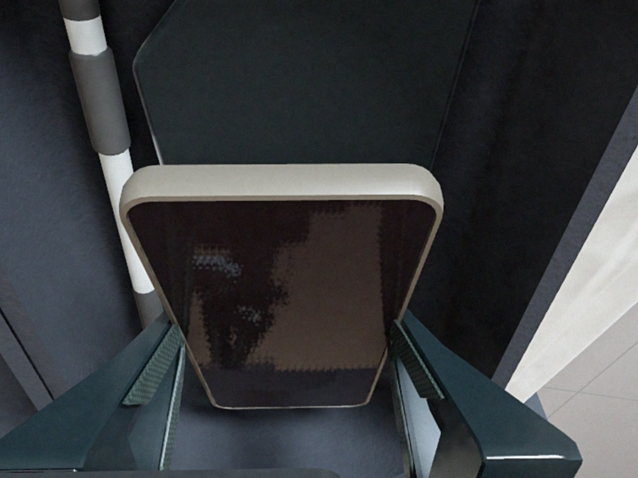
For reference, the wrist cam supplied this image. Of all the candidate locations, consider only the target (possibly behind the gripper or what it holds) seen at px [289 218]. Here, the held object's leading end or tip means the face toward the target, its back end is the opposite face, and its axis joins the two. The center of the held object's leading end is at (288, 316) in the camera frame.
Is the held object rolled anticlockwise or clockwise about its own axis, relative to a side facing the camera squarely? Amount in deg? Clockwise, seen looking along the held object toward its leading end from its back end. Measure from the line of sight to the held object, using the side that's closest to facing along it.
1 degree anticlockwise
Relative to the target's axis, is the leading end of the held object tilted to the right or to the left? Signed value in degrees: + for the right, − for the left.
0
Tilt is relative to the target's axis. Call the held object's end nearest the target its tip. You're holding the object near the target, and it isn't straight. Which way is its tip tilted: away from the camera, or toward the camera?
toward
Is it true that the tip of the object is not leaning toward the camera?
No
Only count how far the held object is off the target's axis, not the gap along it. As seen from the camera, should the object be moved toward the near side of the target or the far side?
near
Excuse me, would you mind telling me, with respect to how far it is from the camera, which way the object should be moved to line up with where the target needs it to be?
Nearer the camera
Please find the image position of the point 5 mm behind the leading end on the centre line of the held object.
(288, 329)
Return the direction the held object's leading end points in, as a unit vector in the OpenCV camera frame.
[-0.02, -0.85, 0.53]
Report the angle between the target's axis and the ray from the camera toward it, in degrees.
40
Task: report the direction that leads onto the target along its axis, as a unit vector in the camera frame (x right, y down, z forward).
[-0.03, -0.69, 0.72]
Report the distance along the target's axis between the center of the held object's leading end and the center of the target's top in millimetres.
21.2 mm
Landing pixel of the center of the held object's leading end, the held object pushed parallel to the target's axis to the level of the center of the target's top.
(288, 273)
